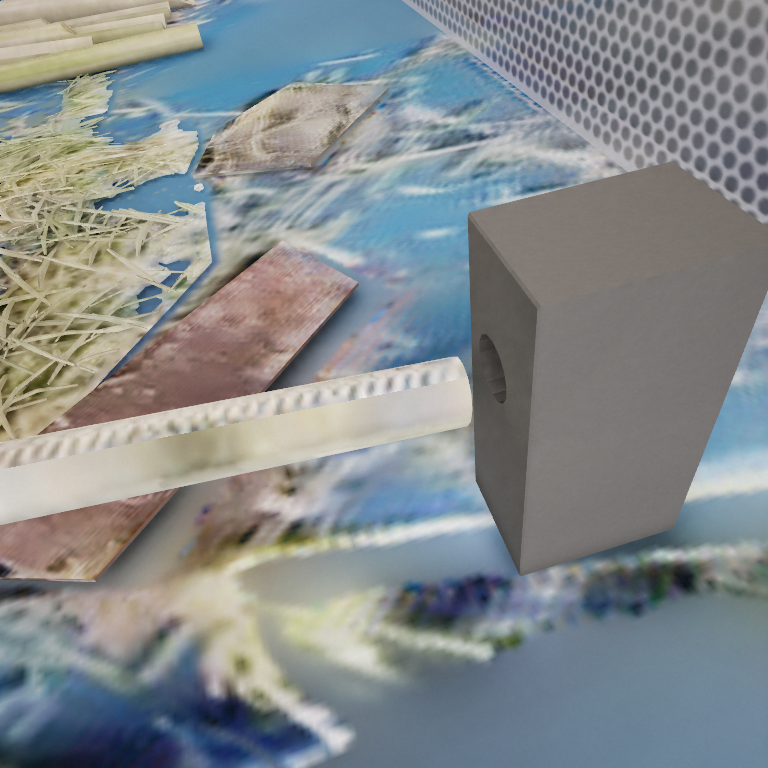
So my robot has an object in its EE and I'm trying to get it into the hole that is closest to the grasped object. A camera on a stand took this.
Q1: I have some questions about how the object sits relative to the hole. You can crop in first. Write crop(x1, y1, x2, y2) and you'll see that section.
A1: crop(140, 190, 590, 640)
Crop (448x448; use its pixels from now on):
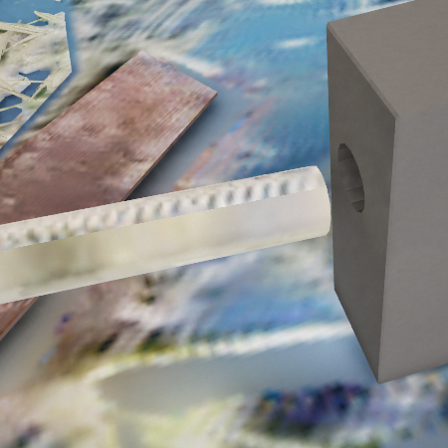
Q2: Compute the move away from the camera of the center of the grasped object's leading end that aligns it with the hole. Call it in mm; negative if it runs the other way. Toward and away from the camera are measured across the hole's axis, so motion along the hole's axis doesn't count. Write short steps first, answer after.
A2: Leading end at (319, 200), hole at (350, 178)
Gap along the axis ≈ 10.8 mm
Pushed straight in, it lands at (359, 188)
Its miss has a component of 5.5 px closer to the camera
Scale that way ≈ 1.06 px/mm
Offset = 5.5 / 1.06 = 5.2 mm
So: 5.2
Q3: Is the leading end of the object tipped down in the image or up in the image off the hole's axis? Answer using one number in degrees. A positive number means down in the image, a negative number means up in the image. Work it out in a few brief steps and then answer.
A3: Leading end at (319, 200)
50 mm back along its center line: (124, 238)
If it were straight, that would be at (129, 253)
The difference has a component of 15.3 px up in the image
At about 4.08 px/mm, that's 15.3 / 4.08 = 3.8 mm
Its back end leans asin(3.8 / 50) = 4° that way, so its leading end points down in the image
So: 4
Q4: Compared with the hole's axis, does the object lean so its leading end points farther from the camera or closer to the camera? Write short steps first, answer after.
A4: Leading end at (319, 200)
50 mm back along its center line: (124, 238)
If it were straight, that would be at (129, 253)
The difference has a component of 1.9 px closer to the camera
At about 0.46 px/mm, that's 1.9 / 0.46 = 4.1 mm
Its back end leans asin(4.1 / 50) = 5° that way, so its leading end points farther from the camera
So: Farther
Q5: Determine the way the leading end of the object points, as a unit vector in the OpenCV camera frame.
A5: [0.97, -0.19, 0.18]
